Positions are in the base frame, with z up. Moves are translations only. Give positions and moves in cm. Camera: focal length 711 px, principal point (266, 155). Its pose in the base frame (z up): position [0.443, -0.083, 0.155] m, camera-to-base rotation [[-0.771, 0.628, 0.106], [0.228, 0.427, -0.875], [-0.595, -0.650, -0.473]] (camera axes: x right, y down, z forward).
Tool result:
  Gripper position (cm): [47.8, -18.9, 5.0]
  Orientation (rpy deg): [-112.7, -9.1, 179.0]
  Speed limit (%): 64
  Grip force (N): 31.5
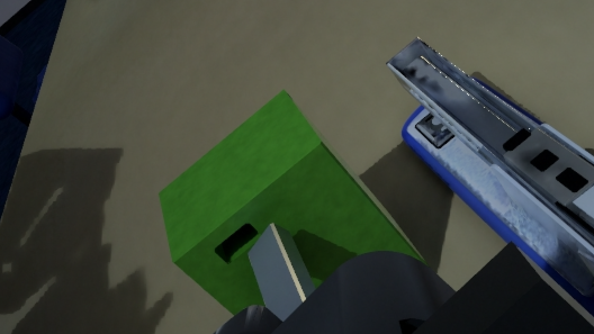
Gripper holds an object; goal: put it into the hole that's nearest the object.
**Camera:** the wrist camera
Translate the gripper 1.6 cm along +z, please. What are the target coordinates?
[47.8, -18.9, 6.6]
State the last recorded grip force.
31.5 N
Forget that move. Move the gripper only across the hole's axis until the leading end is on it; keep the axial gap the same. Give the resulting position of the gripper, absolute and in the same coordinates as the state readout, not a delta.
[48.5, -18.9, 5.3]
